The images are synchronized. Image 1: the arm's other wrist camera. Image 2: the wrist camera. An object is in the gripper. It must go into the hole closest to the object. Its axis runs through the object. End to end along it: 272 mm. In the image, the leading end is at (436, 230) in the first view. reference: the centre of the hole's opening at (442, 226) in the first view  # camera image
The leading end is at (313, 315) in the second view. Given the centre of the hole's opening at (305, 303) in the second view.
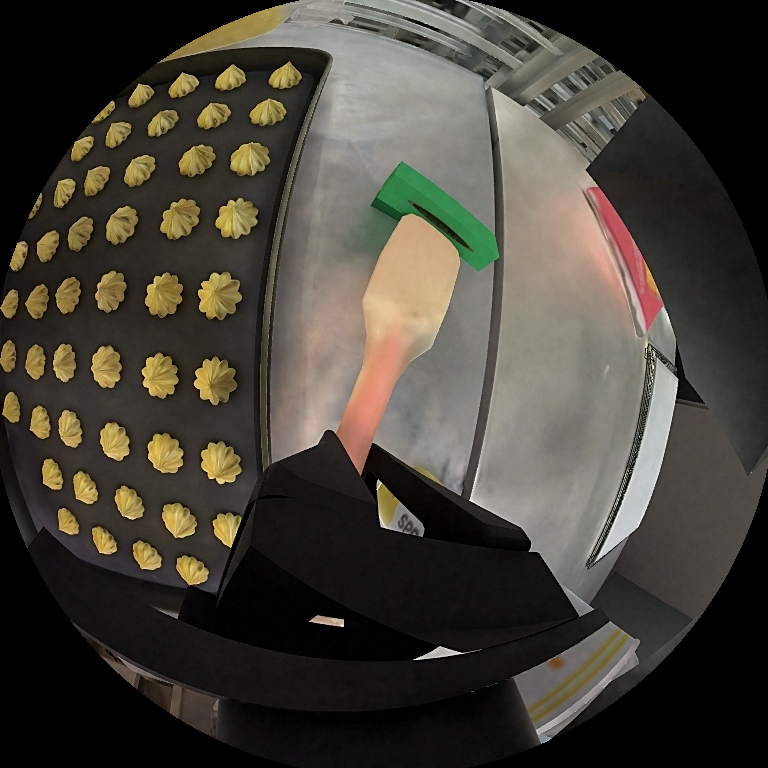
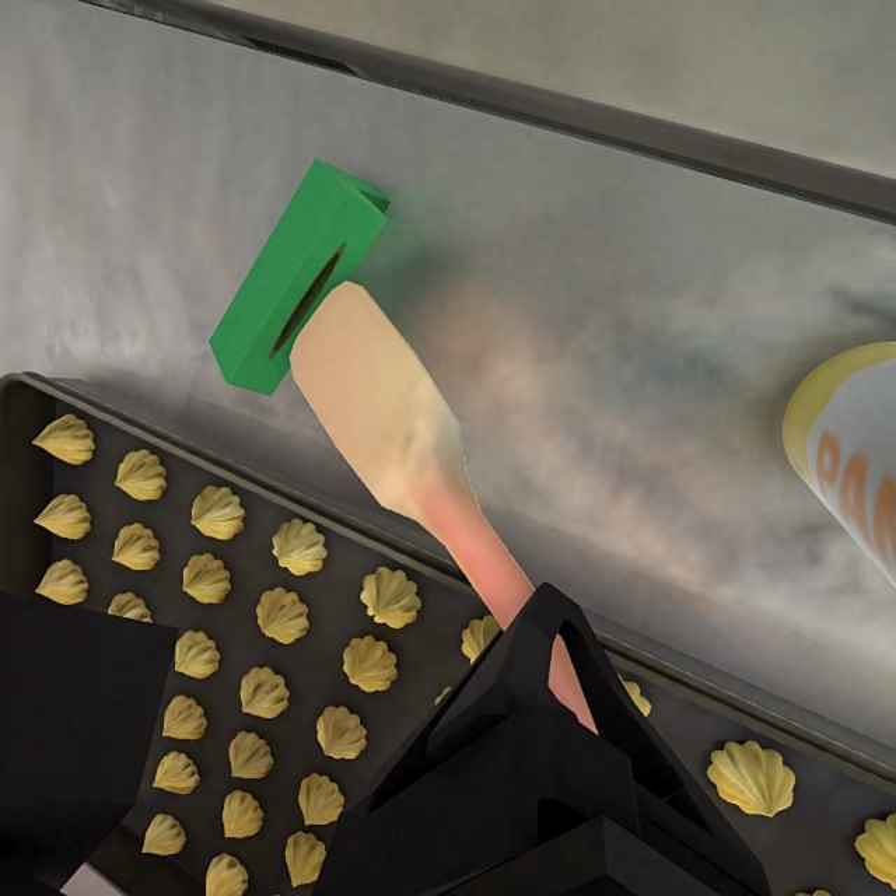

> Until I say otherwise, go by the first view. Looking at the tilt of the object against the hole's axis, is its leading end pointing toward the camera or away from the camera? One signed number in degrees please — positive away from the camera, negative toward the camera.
-5
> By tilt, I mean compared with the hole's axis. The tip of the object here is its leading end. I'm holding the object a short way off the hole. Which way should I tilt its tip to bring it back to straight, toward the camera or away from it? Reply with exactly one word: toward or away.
away
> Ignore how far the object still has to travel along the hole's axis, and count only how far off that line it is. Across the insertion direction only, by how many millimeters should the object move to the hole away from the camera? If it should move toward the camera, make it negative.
-1.8 mm
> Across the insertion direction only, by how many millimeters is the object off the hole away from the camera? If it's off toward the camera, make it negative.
+1.8 mm
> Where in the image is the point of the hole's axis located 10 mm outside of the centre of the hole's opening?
(442, 233)
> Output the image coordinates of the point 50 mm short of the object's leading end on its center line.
(417, 278)
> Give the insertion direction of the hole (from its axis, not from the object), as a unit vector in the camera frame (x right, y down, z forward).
[0.19, -0.88, 0.45]
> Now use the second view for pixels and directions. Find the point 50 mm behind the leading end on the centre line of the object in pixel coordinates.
(372, 399)
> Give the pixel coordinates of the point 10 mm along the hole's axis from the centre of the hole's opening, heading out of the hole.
(314, 316)
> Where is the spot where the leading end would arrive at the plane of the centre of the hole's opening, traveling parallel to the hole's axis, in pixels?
(310, 310)
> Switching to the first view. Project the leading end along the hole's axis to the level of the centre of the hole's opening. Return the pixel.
(437, 227)
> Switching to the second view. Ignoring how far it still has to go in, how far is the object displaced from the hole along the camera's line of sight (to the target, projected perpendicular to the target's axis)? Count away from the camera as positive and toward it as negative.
+4.0 mm
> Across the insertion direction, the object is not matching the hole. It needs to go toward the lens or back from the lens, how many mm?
Toward the lens, 4.0 mm.
